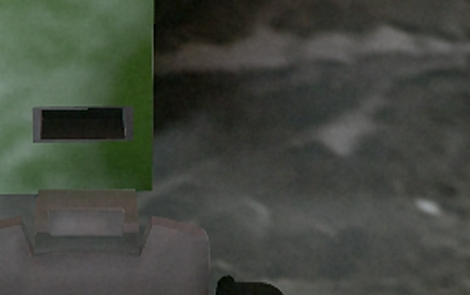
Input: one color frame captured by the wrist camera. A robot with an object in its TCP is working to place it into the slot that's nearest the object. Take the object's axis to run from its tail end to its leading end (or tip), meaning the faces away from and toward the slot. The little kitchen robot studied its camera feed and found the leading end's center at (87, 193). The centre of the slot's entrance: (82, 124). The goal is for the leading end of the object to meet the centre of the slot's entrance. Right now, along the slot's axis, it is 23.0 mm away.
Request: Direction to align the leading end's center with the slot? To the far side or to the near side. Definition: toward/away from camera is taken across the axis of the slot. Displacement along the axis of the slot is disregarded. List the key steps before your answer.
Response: Leading end at (87, 193), slot at (82, 124)
Gap along the axis ≈ 23.0 mm
Pushed straight in, it lands at (85, 104)
Its miss has a component of 19.5 px to the near side
Scale that way ≈ 6.9 px/mm
Offset = 19.5 / 6.9 = 2.8 mm
Answer: far side

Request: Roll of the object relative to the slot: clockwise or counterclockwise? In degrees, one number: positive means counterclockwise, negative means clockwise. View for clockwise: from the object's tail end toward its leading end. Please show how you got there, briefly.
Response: Across its leading end, its midline runs from (39, 193) to (134, 193)
Matched to the slot, that would run from (39, 194) to (134, 193)
So it's rolled about 1° clockwise
Answer: -1

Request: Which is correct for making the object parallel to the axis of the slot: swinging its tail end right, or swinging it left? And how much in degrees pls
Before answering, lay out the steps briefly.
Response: Leading end at (87, 193)
10 mm back along its center line: (86, 244)
If it were straight, that would be at (87, 245)
The difference has a component of 1.5 px left
At about 10.11 px/mm, that's 1.5 / 10.11 = 0.1 mm
Its tail end leans asin(0.1 / 10) = 1° that way, so its leading end points right
Answer: right, 1°

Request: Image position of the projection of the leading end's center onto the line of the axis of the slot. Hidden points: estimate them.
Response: (83, 216)
